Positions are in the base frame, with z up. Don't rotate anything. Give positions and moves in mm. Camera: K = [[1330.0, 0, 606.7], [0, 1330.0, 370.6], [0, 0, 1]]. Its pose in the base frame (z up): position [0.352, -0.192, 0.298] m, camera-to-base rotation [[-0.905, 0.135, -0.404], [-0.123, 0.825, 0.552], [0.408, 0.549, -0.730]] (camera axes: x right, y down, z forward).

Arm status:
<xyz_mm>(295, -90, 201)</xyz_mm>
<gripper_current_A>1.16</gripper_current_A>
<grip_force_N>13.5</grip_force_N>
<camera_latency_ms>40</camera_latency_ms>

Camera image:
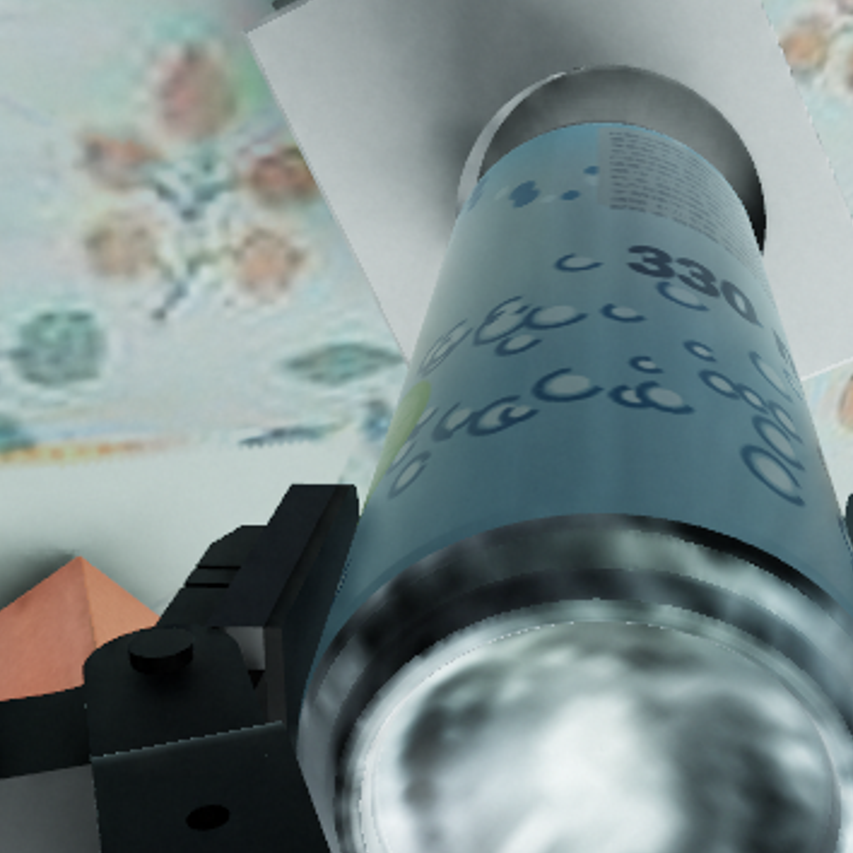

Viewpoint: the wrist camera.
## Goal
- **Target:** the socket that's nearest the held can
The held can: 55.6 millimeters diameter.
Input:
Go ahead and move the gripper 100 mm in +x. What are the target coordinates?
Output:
(395, -90, 201)

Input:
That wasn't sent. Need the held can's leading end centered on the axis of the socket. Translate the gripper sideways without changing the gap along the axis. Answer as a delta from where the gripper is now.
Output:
(0, -3, -2)
